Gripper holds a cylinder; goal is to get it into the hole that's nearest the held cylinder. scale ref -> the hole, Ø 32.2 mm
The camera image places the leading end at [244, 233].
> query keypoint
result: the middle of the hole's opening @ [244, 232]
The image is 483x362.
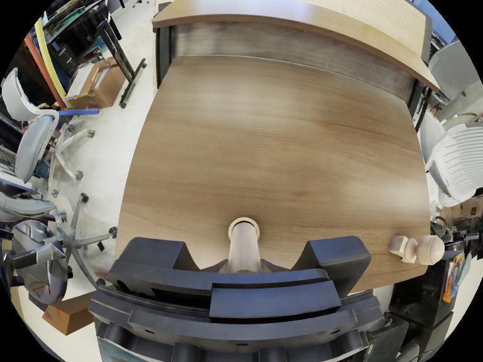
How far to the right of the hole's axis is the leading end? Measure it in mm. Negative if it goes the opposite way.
-0.1
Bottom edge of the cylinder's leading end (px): [244, 243]
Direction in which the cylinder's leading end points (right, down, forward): [0.01, -0.19, 0.98]
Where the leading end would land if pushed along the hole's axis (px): [243, 232]
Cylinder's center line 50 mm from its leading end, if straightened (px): [245, 234]
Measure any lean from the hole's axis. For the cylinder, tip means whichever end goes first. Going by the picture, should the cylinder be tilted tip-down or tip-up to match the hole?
tip-down
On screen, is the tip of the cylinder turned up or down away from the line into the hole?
up
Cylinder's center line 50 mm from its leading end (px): [244, 256]
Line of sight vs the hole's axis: 2 degrees
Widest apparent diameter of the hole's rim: 25 px
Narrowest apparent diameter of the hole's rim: 24 px
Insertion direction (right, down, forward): [-0.01, 0.26, 0.97]
